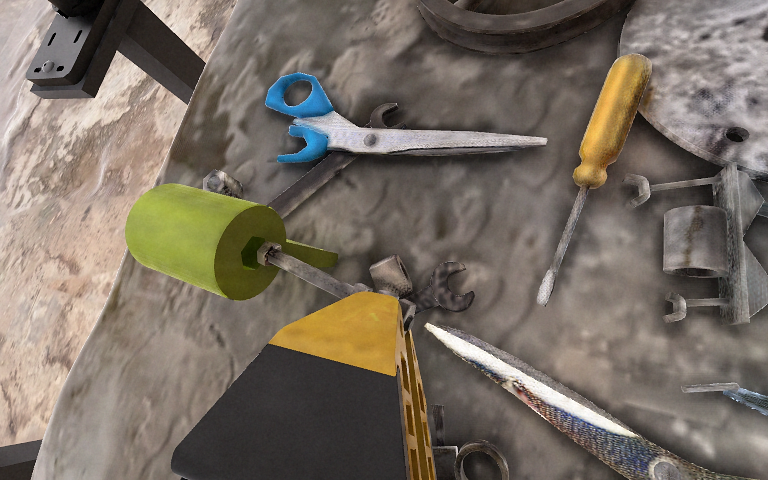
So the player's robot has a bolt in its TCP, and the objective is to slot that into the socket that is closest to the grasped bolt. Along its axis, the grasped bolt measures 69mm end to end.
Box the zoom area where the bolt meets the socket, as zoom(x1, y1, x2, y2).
zoom(240, 210, 370, 340)
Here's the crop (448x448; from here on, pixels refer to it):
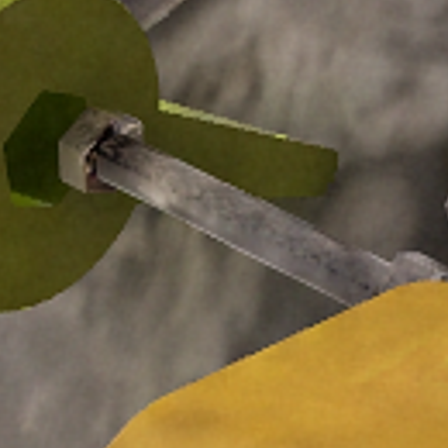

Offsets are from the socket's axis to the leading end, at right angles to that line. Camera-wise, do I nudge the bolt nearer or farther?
nearer

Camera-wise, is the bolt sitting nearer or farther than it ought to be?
farther

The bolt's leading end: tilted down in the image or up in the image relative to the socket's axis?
Up

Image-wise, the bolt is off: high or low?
High

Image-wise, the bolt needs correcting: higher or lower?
Lower

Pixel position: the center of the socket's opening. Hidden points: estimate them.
(49, 149)

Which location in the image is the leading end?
(90, 144)

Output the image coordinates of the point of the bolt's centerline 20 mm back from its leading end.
(217, 208)

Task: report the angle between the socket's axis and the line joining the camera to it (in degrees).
50

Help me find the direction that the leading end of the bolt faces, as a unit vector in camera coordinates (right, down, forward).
[-0.86, -0.35, 0.38]

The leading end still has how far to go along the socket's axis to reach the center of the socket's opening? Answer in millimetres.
3 mm

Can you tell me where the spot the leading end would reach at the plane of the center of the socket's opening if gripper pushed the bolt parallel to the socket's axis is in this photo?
(73, 139)

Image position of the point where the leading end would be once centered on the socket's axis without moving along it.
(67, 155)

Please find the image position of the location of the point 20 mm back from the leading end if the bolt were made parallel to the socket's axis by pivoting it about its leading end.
(224, 186)

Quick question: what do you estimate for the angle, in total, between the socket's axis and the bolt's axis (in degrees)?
8
